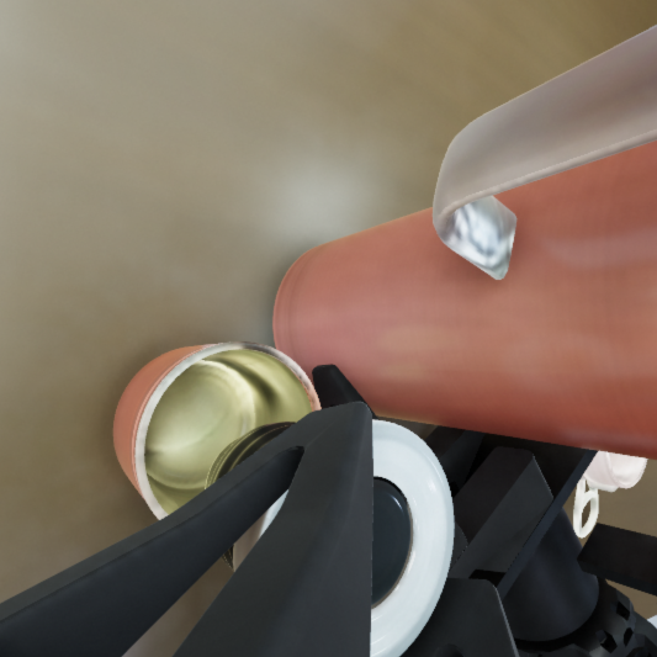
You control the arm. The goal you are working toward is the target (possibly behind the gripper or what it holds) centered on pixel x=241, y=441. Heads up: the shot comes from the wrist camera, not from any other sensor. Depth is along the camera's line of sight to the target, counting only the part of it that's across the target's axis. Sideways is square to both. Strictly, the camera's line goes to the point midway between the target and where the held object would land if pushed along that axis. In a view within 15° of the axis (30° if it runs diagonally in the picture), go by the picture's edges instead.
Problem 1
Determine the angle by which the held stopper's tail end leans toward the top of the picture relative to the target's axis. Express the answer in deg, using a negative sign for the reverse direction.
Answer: 1
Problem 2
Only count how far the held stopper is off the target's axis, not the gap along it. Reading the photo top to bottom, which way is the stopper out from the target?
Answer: Toward the bottom
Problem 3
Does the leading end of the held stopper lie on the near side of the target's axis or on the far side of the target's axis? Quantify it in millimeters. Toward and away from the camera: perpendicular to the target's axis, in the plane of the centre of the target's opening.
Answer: far side, 8.3 mm
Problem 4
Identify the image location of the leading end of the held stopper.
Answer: [254, 483]
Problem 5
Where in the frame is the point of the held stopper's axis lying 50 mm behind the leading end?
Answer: [353, 536]
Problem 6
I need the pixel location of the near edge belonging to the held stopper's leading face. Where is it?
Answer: [211, 463]
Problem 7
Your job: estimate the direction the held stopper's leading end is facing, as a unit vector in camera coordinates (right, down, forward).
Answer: [-0.55, 0.05, 0.83]
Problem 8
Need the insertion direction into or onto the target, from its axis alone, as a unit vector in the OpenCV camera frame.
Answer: [-0.56, 0.03, 0.83]
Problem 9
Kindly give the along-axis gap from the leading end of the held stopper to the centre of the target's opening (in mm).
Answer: 4.7 mm
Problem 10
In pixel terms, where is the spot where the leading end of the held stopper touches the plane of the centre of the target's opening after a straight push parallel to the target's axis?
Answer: [247, 480]
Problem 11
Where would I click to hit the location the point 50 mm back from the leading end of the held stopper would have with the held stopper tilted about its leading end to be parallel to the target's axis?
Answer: [354, 540]
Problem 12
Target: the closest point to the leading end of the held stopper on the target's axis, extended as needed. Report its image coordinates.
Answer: [247, 443]
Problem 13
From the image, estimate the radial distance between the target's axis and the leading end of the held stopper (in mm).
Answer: 12.8 mm
